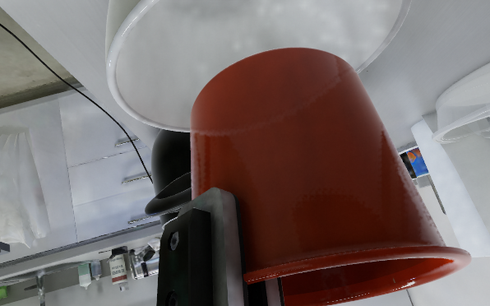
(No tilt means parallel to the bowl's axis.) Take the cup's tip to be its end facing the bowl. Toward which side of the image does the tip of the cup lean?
Right
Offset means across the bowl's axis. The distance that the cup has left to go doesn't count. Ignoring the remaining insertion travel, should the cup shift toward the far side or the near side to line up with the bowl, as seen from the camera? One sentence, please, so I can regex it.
It should shift toward the near side.
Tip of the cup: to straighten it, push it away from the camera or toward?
Toward
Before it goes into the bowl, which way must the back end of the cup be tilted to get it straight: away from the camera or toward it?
The back end must be tilted 17.8° away from the camera.
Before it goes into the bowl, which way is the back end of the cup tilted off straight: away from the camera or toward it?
The back end is tilted 17.8° toward the camera.
